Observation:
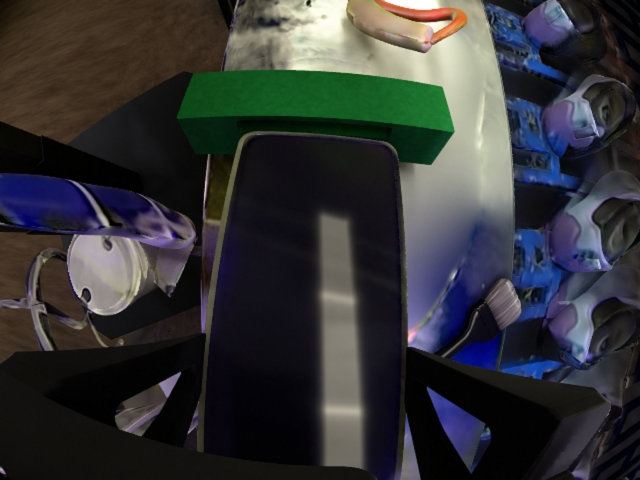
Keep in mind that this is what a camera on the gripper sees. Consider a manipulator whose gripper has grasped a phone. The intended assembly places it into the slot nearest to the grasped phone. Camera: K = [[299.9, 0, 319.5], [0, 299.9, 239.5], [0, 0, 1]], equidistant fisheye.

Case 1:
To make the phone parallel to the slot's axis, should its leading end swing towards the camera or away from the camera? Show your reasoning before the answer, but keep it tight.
Leading end at [319, 138]
50 mm back along its center line: [312, 229]
If it were straight, that would be at [315, 232]
The difference has a component of 2.4 px towards the camera
At about 0.75 px/mm, that's 2.4 / 0.75 = 3.2 mm
Its back end leans asin(3.2 / 50) = 4° that way, so its leading end points away from the camera
=> Towards

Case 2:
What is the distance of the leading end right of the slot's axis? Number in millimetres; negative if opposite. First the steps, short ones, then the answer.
Leading end at [319, 138], slot at [314, 127]
Gap along the axis ≈ 5.5 mm
Pushed straight in, it lands at [319, 130]
Its miss has a component of 5.2 px right
Scale that way ≈ 1.96 px/mm
Offset = 5.2 / 1.96 = 2.7 mm
=> +2.7

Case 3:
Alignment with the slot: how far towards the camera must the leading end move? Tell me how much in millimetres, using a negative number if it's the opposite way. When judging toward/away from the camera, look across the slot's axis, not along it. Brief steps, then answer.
Leading end at [319, 138], slot at [314, 127]
Gap along the axis ≈ 5.5 mm
Pushed straight in, it lands at [319, 130]
Its miss has a component of 2.6 px away from the camera
Scale that way ≈ 1.19 px/mm
Offset = 2.6 / 1.19 = 2.2 mm
=> +2.2

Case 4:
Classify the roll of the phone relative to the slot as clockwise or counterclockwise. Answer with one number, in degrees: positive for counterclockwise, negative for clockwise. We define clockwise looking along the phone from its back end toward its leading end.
-1

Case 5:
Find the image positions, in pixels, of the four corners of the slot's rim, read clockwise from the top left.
[235, 120], [392, 127], [388, 139], [239, 132]

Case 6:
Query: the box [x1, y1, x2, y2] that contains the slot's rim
[235, 120, 392, 139]

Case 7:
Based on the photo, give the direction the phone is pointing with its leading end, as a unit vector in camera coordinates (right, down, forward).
[0.05, -0.93, 0.36]

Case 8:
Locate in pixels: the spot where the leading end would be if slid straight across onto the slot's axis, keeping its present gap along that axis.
[313, 136]
